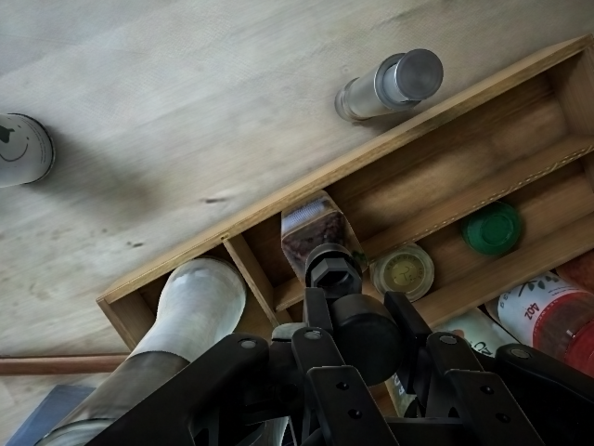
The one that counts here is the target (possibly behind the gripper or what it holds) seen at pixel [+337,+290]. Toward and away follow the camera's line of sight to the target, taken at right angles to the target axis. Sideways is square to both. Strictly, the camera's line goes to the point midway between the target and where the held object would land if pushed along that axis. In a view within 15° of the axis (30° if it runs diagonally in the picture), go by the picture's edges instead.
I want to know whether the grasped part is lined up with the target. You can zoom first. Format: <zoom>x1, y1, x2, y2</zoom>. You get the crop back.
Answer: <zoom>290, 250, 430, 390</zoom>
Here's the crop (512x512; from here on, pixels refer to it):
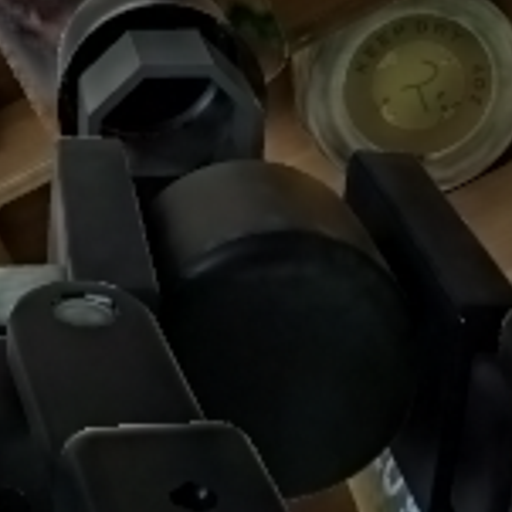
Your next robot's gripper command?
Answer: Shift the grasped part 2 mm to the left and 7 mm toward the viewer. Then guide it straight on.
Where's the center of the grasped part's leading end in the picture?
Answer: (243, 281)
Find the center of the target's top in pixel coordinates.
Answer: (176, 149)
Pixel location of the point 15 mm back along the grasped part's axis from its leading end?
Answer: (272, 356)
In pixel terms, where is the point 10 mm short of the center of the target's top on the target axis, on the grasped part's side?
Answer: (188, 183)
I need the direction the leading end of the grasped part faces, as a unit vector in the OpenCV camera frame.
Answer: [-0.04, -0.22, 0.97]
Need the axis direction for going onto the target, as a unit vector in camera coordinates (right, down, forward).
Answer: [-0.04, -0.21, 0.98]
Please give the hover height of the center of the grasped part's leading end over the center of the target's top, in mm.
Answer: 23 mm
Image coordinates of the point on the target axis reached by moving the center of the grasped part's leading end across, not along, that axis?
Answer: (205, 231)
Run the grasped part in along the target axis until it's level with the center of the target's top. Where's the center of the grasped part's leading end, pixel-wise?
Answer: (209, 193)
